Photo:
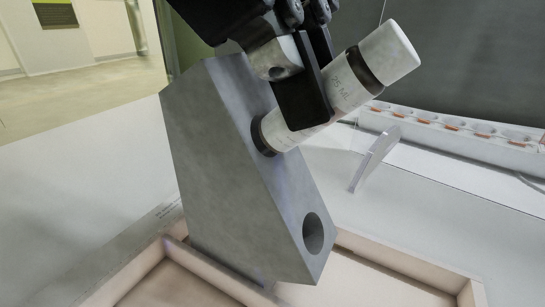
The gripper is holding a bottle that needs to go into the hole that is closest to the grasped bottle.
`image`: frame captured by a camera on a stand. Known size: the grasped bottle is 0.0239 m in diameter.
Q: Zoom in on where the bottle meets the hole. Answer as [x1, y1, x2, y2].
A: [220, 0, 450, 230]
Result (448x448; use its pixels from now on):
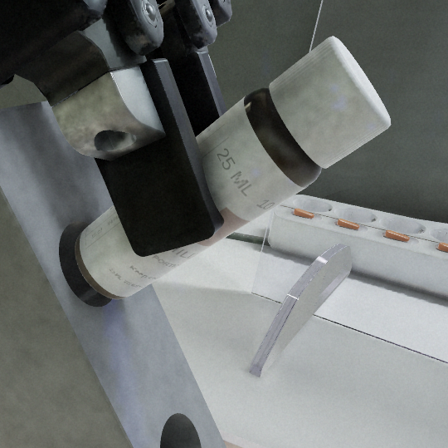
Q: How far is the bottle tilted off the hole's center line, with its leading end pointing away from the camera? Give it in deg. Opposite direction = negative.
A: 3
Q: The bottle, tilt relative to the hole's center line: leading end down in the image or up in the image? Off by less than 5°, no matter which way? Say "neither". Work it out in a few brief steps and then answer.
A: Leading end at (103, 265)
50 mm back along its center line: (242, 165)
If it were straight, that would be at (265, 208)
The difference has a component of 47.8 px up in the image
At about 4.33 px/mm, that's 47.8 / 4.33 = 11.0 mm
Its back end leans asin(11.0 / 50) = 13° that way, so its leading end points down in the image
So: Down
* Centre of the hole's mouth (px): (90, 263)
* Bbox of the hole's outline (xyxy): [58, 221, 117, 306]
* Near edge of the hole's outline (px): (62, 273)
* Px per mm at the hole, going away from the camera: 2.0
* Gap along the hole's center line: 3.7 mm
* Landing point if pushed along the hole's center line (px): (94, 269)
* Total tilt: 13°
